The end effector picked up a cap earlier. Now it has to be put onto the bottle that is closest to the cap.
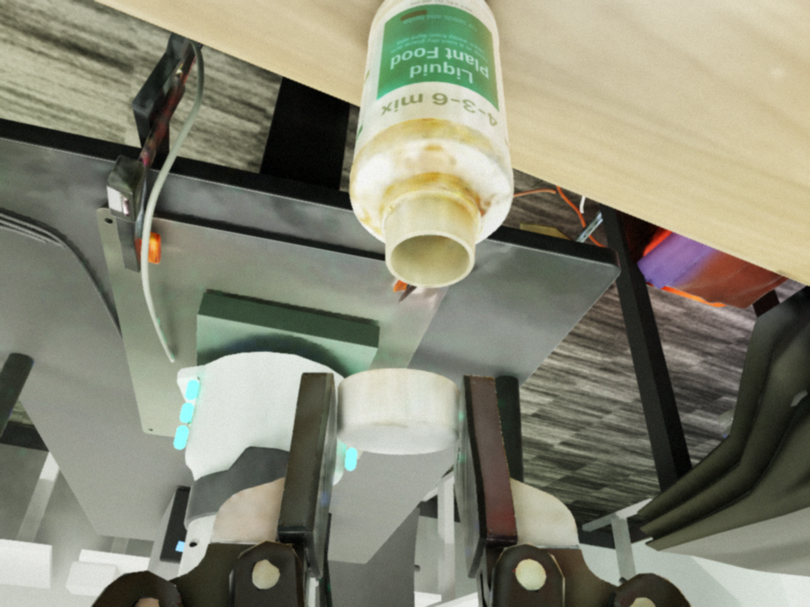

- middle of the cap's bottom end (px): [398, 389]
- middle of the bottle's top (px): [429, 261]
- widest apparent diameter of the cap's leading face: 121 px
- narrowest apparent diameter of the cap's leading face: 42 px
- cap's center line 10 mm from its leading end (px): [397, 433]
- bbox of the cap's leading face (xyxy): [338, 366, 459, 409]
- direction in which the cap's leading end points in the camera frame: [0.02, -0.88, 0.47]
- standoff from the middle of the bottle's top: 29 mm
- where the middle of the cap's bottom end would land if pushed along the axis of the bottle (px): [402, 284]
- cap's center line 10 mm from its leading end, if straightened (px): [397, 431]

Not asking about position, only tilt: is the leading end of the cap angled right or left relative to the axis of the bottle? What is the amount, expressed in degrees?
left, 0.5°

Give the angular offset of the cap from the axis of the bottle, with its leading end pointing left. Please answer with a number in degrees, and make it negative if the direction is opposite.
0.5

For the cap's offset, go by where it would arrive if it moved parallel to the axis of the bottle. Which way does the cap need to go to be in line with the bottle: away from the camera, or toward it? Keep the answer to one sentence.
It needs to go toward the camera.

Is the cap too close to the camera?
No.

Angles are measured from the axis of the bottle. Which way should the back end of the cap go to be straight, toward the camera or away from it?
Toward the camera, by 7.5°.
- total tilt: 7.6°
